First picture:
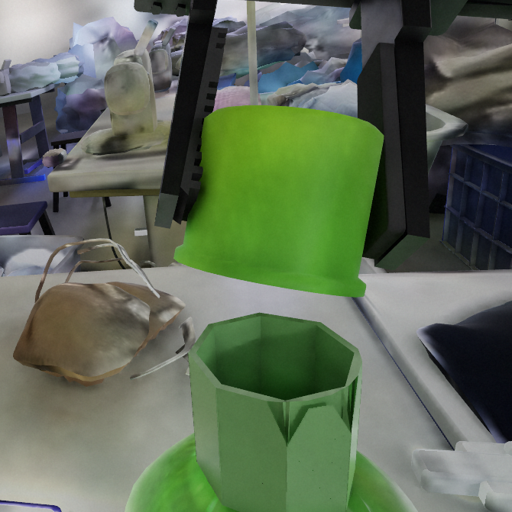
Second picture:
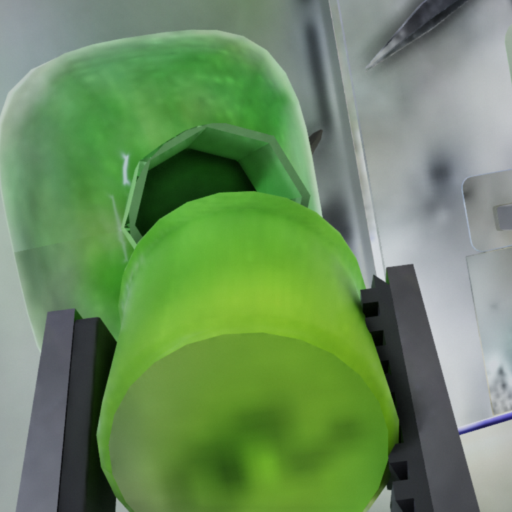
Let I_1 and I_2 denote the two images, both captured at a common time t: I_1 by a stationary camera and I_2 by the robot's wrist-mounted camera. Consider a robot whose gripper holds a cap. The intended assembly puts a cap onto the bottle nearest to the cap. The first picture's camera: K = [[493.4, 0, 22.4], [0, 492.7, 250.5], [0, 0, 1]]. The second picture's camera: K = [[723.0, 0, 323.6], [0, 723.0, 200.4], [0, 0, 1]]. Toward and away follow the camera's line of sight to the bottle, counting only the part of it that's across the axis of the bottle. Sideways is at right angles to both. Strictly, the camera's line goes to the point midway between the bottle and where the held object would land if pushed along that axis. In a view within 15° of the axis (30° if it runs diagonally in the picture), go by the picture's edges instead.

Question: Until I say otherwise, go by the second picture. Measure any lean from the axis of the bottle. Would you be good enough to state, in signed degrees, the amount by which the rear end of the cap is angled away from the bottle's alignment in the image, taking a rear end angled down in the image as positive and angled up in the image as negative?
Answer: +21°
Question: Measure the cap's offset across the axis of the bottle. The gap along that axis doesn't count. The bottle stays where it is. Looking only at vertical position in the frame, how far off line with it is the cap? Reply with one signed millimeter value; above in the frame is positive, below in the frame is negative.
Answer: -14.6 mm
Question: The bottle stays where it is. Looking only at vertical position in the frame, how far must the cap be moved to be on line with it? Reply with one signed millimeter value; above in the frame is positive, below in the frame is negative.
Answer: +14.6 mm
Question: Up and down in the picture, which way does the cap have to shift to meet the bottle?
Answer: Up
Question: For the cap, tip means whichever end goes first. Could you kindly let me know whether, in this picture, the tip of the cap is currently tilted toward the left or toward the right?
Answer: The tip is tilted toward the right.
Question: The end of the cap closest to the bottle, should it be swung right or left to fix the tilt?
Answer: It should be swung left.
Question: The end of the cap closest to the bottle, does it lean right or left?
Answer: It leans right.
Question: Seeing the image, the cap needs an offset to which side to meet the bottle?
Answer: The left
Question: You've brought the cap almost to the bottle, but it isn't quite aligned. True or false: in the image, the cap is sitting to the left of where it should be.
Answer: False
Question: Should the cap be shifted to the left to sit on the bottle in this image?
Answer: Yes
